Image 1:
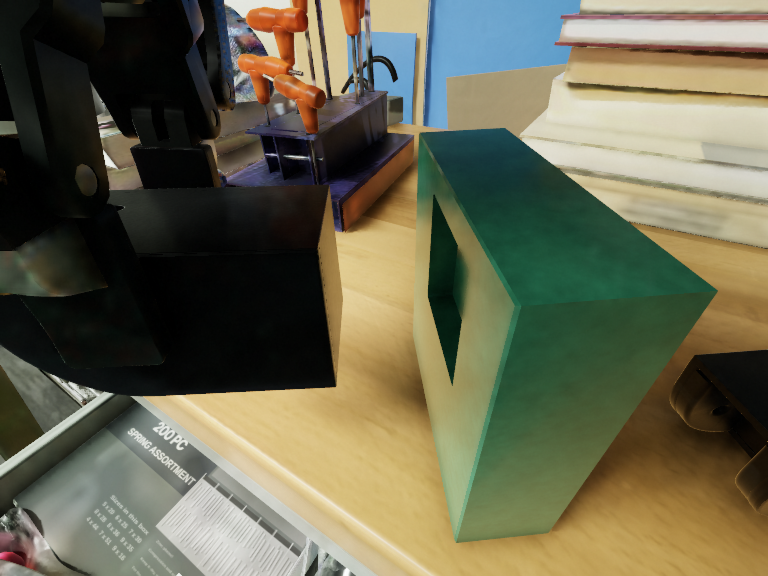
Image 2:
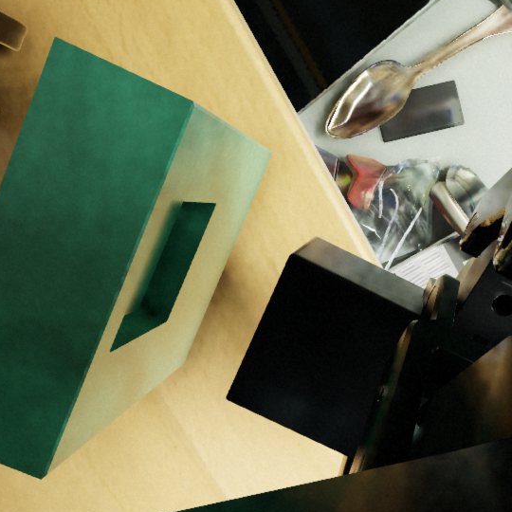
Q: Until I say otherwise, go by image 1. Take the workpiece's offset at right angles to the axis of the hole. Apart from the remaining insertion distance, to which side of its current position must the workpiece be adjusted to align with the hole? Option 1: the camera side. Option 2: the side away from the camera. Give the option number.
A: 2
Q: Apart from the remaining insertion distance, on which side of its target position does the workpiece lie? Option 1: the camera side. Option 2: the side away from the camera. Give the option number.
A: 1
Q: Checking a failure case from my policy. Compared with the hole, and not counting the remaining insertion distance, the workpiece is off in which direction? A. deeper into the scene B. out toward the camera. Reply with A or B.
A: B
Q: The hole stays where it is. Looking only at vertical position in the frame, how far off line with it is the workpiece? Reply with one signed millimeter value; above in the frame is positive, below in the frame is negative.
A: +4.5 mm
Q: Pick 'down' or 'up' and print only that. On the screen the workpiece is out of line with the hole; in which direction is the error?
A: up
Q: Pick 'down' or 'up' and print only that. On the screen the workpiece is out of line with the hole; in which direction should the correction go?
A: down
